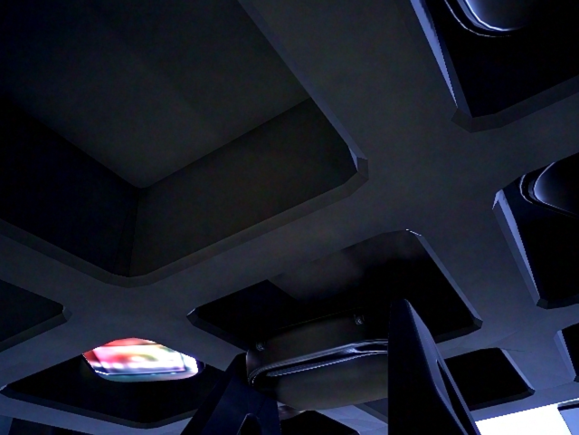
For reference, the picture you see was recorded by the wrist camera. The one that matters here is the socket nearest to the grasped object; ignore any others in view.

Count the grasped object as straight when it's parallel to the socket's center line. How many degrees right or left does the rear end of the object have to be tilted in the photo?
2° left.
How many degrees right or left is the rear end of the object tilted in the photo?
2° right.
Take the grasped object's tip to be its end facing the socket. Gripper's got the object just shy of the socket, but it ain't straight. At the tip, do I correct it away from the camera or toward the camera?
Away
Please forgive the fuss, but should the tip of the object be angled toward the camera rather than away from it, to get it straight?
No
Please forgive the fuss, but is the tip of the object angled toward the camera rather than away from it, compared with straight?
Yes
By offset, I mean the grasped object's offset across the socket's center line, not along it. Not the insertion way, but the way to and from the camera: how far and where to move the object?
3.6 mm closer to the camera
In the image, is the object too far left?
Yes
